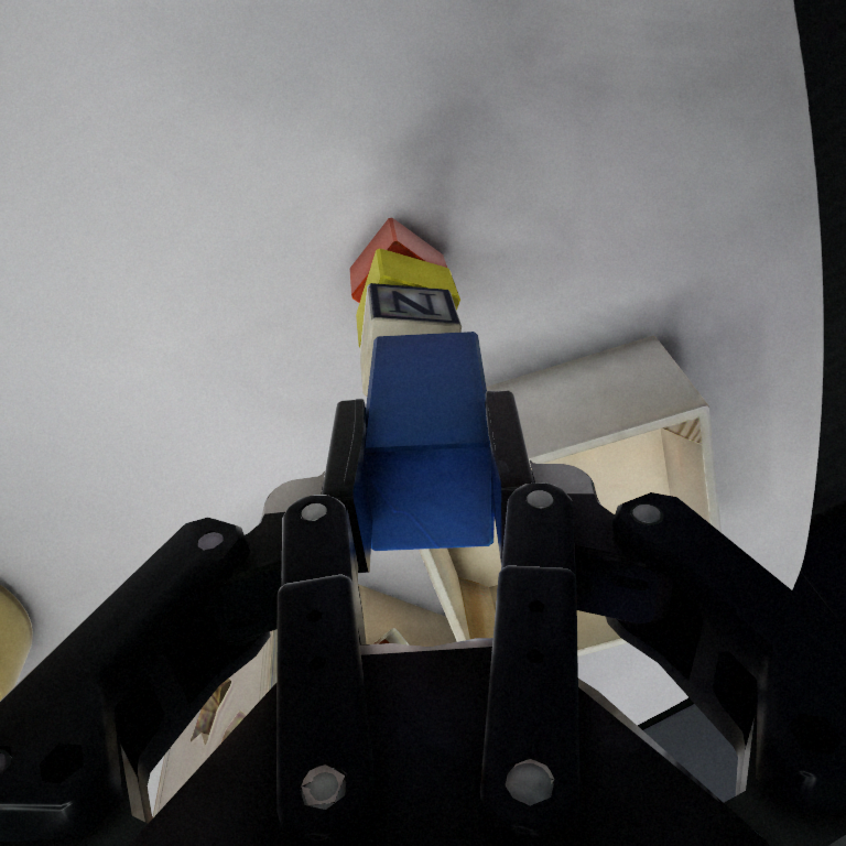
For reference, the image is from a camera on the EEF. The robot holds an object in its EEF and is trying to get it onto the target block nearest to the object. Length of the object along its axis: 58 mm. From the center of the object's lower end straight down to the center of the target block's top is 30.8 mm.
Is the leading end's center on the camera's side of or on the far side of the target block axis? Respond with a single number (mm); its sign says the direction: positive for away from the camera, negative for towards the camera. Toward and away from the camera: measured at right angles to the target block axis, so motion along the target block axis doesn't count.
-10.7

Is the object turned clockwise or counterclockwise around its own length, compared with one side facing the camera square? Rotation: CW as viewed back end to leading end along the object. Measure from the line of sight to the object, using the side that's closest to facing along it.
counterclockwise

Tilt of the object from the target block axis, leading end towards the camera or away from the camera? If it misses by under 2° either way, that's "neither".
away

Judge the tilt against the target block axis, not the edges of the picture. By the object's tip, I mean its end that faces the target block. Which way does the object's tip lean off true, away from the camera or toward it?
Away

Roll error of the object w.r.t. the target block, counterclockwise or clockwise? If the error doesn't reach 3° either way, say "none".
counterclockwise

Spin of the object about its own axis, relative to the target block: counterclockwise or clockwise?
counterclockwise

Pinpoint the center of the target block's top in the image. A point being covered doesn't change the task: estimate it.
(411, 361)

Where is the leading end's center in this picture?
(427, 378)

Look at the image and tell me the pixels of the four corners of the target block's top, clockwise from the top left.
(371, 317), (463, 324), (448, 402), (362, 397)

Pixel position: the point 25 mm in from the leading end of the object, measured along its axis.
(428, 424)

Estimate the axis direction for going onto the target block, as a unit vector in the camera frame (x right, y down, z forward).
[-0.11, -0.55, 0.83]

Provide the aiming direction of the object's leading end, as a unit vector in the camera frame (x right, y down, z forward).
[0.00, -0.52, 0.85]

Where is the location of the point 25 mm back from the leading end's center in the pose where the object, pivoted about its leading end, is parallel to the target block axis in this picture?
(438, 426)

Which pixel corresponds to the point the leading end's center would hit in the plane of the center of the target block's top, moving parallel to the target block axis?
(416, 330)

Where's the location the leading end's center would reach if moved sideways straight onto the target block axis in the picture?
(421, 411)
